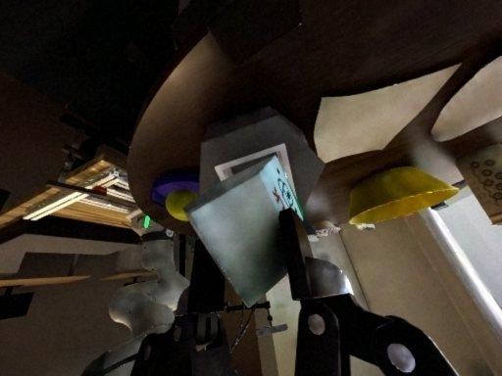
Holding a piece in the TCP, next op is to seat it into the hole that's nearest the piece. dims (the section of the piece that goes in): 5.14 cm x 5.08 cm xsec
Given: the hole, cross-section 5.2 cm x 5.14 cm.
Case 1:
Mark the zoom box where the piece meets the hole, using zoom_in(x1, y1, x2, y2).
zoom_in(140, 90, 400, 350)
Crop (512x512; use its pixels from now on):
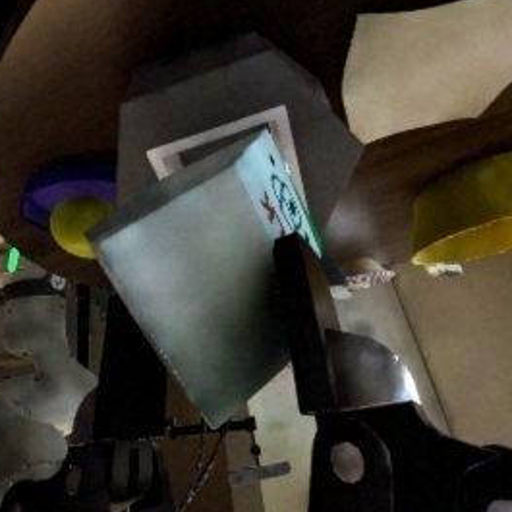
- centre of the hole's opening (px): (234, 187)
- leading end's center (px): (239, 208)
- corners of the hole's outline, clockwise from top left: (159, 158), (276, 119), (298, 213), (200, 242)
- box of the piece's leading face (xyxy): [162, 126, 322, 275]
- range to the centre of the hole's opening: 15.6 cm
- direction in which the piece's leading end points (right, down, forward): [0.28, -0.34, 0.90]
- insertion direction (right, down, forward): [-0.08, -0.56, 0.83]
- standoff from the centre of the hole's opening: 17.4 mm
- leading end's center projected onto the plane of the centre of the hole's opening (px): (234, 186)
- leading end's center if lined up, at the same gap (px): (238, 210)
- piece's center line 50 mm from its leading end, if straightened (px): (261, 310)
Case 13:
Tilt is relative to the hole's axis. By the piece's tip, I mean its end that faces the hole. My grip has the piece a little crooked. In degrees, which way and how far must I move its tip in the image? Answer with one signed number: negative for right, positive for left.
17.2°
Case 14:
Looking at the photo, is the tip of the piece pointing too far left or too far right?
It's pointing too far right.
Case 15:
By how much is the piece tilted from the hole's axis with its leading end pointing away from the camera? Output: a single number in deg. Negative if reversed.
17.3
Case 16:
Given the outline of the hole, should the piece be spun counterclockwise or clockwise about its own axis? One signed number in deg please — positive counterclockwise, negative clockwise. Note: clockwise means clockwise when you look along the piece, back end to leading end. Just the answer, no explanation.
-11.7
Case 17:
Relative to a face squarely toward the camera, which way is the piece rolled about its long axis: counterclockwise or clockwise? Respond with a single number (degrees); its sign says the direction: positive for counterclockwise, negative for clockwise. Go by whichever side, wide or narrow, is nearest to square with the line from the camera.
-35.4
